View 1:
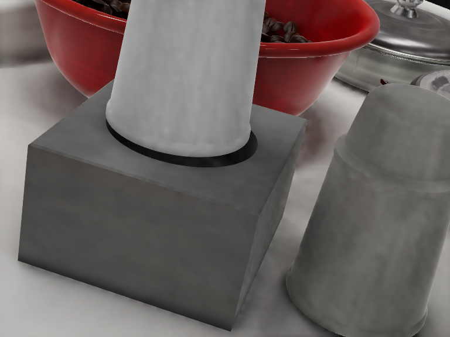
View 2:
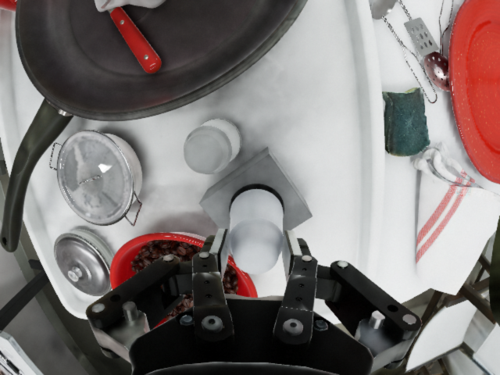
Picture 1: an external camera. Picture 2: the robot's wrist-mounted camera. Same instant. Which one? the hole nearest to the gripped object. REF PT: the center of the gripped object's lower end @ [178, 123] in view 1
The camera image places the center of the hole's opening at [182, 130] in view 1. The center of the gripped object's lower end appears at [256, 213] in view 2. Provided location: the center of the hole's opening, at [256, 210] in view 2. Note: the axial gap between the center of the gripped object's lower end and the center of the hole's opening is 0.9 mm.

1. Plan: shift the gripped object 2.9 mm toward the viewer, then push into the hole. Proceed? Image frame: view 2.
Yes. It's already straight, so go ahead.
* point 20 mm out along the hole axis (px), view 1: [193, 71]
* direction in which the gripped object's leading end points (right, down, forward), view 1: [-0.18, 0.87, 0.45]
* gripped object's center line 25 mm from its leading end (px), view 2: [256, 226]
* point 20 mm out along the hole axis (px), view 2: [256, 220]
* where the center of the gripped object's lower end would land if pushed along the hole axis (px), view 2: [256, 213]
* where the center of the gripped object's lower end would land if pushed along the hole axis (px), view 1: [177, 126]

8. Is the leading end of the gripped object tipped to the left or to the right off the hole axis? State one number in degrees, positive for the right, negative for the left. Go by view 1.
0

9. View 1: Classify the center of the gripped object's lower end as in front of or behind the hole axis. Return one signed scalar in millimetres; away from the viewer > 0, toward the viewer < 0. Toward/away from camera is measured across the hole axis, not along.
2.3

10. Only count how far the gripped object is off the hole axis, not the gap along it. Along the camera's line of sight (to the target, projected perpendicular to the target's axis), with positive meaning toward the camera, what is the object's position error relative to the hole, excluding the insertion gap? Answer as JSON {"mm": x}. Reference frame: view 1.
{"mm": -2.3}
